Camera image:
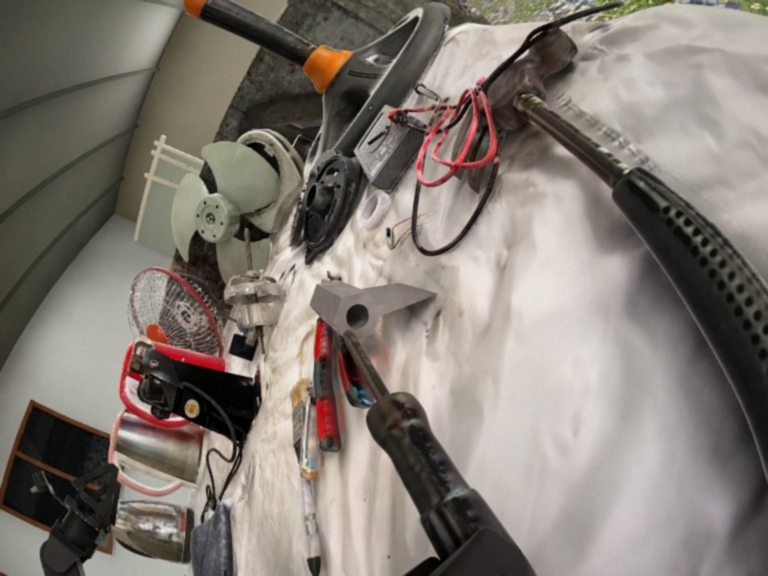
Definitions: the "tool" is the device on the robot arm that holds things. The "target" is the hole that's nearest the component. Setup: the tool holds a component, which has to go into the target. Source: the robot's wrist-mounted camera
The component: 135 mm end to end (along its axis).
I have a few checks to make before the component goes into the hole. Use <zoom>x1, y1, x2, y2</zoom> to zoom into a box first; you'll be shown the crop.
<zoom>290, 280, 390, 380</zoom>
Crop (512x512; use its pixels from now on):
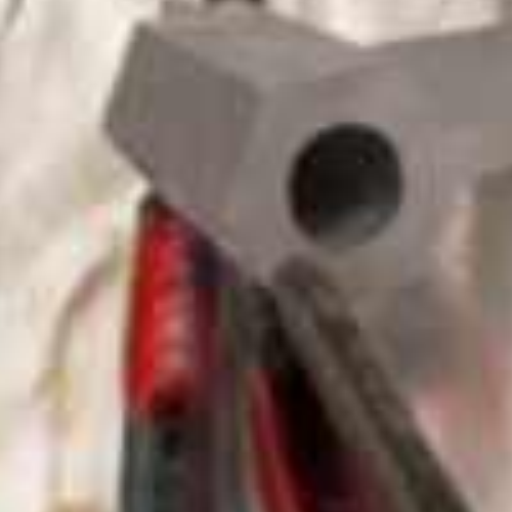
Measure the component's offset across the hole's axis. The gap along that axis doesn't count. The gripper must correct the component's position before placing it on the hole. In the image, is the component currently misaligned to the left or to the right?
To the left
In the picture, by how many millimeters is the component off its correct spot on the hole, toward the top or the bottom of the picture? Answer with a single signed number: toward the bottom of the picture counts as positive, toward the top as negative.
+4.8 mm
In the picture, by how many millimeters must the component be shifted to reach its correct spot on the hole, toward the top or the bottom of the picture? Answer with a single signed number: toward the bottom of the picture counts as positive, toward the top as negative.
-4.8 mm
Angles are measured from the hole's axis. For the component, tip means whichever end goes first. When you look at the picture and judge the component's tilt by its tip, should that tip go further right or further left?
The tip should go further left.
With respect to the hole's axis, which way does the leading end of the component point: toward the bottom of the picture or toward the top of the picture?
Up
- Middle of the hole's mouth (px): (346, 187)
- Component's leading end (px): (285, 260)
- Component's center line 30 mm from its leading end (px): (404, 479)
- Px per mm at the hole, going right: 9.7
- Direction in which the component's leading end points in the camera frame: [-0.40, -0.49, 0.78]
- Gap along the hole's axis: 5.1 mm
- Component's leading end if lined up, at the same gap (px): (367, 199)
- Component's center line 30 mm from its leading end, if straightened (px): (422, 363)
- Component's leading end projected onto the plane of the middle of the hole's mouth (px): (266, 245)
